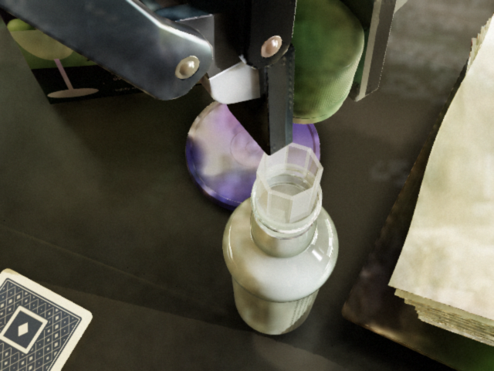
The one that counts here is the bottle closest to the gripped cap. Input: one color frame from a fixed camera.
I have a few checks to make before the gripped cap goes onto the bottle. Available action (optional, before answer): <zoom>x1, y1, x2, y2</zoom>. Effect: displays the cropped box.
<zoom>180, 0, 470, 290</zoom>
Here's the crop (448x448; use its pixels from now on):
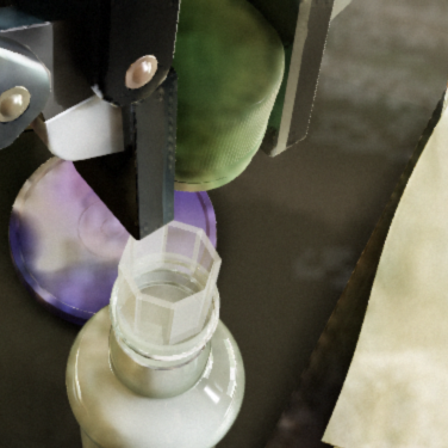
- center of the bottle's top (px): (169,262)
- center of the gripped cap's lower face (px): (187,130)
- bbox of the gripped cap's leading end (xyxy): [117, 71, 257, 192]
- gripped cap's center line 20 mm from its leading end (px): (202,61)
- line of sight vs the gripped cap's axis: 33°
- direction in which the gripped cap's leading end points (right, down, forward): [-0.02, 0.37, 0.93]
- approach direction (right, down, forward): [0.01, 0.43, 0.90]

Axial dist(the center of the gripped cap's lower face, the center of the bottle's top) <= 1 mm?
no
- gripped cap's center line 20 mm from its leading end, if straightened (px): (197,54)
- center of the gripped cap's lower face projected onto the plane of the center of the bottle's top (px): (177,209)

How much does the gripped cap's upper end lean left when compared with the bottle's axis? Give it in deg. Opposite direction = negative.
-3

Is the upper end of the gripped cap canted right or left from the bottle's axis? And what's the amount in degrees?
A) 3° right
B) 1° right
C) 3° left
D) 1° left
A

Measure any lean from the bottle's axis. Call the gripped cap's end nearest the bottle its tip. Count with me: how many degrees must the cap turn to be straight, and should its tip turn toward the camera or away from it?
4 degrees, toward the camera.

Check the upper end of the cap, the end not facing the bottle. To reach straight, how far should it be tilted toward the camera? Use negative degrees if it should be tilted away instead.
-4°

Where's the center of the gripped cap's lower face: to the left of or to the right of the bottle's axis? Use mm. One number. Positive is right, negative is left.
0.1

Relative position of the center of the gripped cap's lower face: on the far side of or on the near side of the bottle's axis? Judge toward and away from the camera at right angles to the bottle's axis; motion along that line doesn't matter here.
far side

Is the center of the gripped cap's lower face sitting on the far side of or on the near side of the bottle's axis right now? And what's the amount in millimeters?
far side, 12.6 mm
